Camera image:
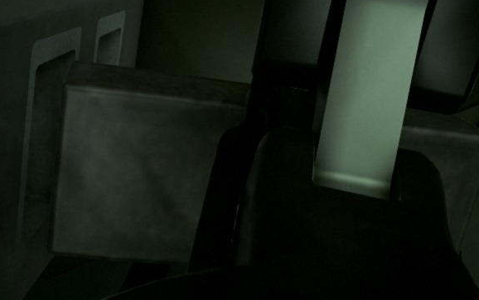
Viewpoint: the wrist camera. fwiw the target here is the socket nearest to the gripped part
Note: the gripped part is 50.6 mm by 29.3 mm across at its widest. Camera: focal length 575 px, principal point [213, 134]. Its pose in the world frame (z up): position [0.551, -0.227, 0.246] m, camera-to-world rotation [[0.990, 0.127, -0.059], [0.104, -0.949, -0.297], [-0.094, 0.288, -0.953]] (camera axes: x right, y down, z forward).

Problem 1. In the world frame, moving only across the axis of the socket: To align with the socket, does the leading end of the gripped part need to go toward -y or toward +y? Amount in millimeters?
+y, 1.6 mm
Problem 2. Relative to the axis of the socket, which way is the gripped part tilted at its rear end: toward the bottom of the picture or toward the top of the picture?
up
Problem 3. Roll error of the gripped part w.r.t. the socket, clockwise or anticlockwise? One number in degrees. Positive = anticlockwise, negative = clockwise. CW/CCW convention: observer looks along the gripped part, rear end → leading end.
-1
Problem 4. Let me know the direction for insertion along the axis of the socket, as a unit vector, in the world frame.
[-1.00, 0.08, 0.00]
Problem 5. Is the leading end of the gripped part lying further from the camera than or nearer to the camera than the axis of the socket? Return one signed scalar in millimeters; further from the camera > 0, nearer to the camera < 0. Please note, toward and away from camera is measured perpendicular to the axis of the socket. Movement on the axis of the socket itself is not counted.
-0.5
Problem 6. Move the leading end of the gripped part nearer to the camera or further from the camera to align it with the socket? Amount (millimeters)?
further, 0.5 mm
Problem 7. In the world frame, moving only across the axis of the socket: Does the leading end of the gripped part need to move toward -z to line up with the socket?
yes
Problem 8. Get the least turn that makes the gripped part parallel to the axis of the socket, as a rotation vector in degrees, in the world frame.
[-1, -13, -1]
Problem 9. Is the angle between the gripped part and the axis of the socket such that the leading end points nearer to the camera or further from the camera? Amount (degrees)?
nearer, 12°
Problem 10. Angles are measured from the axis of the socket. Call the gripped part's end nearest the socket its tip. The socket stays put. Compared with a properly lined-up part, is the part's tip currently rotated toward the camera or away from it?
The tip is rotated 12° toward the camera.
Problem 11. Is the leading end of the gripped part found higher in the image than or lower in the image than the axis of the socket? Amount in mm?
lower, 1.9 mm
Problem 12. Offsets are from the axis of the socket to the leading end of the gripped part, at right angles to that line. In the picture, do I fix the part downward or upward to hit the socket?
Fix it upward in the picture.
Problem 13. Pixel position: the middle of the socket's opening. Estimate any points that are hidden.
[49, 145]
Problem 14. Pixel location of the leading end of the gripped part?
[58, 153]
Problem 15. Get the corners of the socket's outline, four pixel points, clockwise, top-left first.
[35, 66], [76, 47], [59, 204], [20, 250]
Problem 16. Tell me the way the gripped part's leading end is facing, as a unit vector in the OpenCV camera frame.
[-0.98, -0.11, -0.18]
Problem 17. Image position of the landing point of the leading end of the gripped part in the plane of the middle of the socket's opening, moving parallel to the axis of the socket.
[47, 151]
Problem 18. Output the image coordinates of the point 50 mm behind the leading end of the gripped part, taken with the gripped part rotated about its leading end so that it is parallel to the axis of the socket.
[229, 189]
